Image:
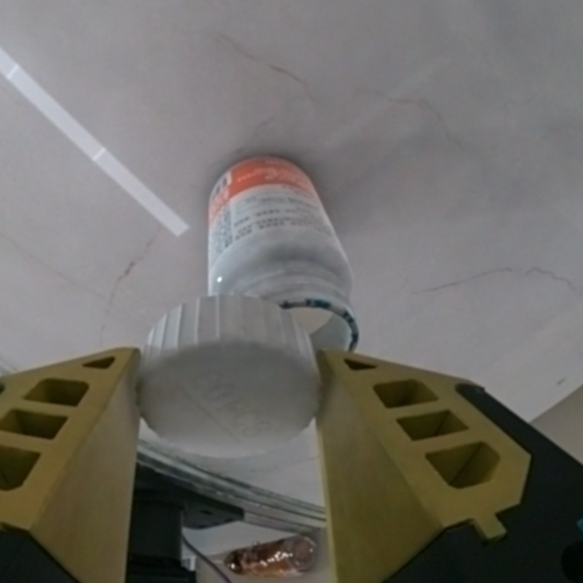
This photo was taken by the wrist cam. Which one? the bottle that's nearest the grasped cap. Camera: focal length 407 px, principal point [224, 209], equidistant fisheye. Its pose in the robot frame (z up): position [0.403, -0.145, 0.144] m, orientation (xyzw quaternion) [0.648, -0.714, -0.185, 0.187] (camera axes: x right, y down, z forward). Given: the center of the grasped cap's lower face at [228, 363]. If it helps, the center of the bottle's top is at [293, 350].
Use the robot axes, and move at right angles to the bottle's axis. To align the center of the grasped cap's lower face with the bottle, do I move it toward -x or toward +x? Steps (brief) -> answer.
Move to the right ≈ 16.8 mm, along [0.05, -1.00, 0.00]
Move away from the viewer ≈ 3.5 mm, along [-1.00, -0.05, 0.00]
x: 16.8 × 0.05 + 3.5 × -1.0 = -2.7 mm
Final answer: -x
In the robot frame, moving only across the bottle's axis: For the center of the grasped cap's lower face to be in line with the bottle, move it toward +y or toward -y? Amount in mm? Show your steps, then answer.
Move to the right ≈ 16.8 mm, along [0.05, -1.00, 0.00]
Move away from the viewer ≈ 3.5 mm, along [-1.00, -0.05, 0.00]
y: 16.8 × -1.0 + 3.5 × -0.05 = -17.0 mm
Final answer: -y, 17.0 mm
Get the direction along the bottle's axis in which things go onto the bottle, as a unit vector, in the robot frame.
[0.00, 0.00, -1.00]
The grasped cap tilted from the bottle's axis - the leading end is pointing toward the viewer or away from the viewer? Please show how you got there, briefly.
If it were straight, the grasped cap would be seen about 52° from end-on
It's seen about 43° from end-on
Its tail end leans 52 - 43 = 9° toward the viewer, so its leading end points away from the viewer
Final answer: away
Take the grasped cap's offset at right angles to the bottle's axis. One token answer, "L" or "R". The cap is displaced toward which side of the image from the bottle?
L
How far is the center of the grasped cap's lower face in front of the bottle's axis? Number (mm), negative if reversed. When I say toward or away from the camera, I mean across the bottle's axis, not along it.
+3.5
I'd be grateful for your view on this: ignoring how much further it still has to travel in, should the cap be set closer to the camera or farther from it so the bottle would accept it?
farther
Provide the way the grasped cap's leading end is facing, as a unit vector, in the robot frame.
[-0.16, 0.00, -0.99]
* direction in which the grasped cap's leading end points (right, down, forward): [-0.01, -0.36, 0.93]
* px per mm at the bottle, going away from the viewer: 2.4
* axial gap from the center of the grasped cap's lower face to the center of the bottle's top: 4.1 mm
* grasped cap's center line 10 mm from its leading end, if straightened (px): [229, 396]
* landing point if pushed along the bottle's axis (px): [227, 350]
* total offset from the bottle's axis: 17.2 mm
